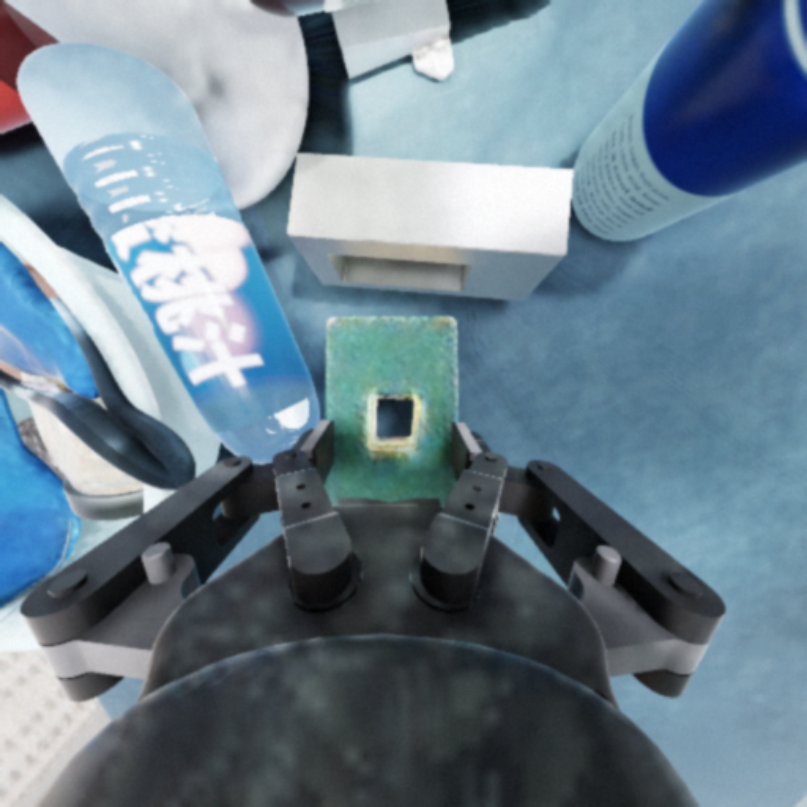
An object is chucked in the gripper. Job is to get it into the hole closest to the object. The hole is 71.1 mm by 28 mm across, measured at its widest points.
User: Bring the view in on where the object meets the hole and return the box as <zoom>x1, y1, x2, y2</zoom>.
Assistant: <zoom>140, 210, 560, 630</zoom>
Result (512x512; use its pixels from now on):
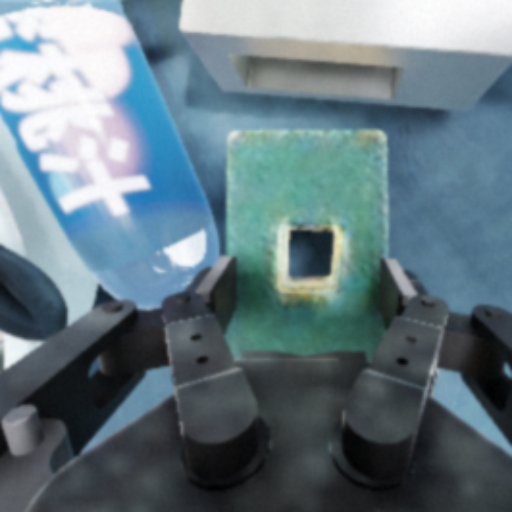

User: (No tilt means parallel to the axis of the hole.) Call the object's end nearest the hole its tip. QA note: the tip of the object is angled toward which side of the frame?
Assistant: Left

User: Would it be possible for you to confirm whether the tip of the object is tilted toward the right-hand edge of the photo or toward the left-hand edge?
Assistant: It is tilted toward the left-hand edge.

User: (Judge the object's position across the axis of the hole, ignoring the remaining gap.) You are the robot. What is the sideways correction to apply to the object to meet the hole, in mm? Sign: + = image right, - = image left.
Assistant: +1 mm

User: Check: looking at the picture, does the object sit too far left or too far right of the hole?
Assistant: Too far left

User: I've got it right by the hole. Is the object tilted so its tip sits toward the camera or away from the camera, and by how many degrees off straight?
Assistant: Tip toward the camera, 4°

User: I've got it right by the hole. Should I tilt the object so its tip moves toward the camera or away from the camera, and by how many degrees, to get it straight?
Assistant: Tip away from the camera, 4°

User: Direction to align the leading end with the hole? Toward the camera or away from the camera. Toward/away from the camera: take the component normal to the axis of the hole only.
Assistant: Toward

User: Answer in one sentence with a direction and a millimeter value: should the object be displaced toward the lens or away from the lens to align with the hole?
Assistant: It should be displaced 10 mm toward the lens.

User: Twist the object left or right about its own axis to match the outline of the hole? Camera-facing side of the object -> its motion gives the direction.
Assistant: Left

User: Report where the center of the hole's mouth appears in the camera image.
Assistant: x=317, y=78

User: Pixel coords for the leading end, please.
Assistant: x=308, y=136

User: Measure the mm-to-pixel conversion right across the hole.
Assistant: 2.3

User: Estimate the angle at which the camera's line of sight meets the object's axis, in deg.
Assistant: 76°

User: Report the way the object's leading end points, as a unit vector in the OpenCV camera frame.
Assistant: [0.00, -1.00, -0.04]

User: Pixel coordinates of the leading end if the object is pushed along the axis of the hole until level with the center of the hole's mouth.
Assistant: x=313, y=89

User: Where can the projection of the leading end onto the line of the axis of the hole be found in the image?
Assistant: x=312, y=128

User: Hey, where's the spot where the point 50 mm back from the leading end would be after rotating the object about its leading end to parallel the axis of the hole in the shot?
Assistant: x=297, y=242

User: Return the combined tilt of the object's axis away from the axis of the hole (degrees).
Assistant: 8°

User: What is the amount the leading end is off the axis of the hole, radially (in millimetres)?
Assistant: 10 mm
